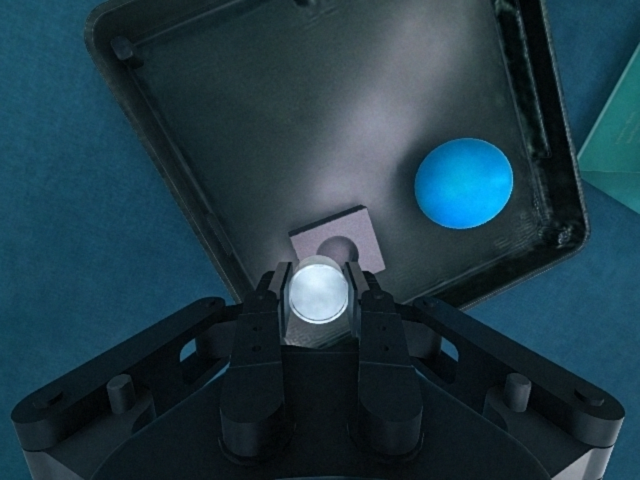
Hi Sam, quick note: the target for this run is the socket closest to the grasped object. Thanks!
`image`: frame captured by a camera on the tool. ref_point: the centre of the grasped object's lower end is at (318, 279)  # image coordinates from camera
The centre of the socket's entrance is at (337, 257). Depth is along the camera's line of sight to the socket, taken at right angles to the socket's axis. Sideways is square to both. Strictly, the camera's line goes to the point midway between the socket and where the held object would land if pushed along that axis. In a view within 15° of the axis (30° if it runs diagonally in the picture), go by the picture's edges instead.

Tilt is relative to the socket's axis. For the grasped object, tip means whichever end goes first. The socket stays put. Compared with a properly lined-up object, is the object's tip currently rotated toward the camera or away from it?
The tip is rotated 7° away from the camera.
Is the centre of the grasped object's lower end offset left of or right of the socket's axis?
left
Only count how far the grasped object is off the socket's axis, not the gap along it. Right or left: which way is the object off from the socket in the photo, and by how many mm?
Left, 18.2 mm
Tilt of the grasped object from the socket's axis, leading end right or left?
right
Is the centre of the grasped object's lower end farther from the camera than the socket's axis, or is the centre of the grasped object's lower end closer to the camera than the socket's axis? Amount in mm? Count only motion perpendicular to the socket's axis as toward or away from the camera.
19.0 mm closer
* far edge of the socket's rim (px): (347, 274)
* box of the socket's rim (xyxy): [315, 235, 358, 278]
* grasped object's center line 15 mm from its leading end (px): (318, 288)
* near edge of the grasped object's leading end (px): (305, 258)
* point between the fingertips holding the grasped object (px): (318, 284)
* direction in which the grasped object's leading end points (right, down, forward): [-0.02, -0.18, 0.98]
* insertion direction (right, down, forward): [-0.16, -0.22, 0.96]
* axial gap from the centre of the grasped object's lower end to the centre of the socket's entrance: 64.5 mm
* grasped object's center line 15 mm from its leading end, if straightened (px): (322, 289)
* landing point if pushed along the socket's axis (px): (305, 249)
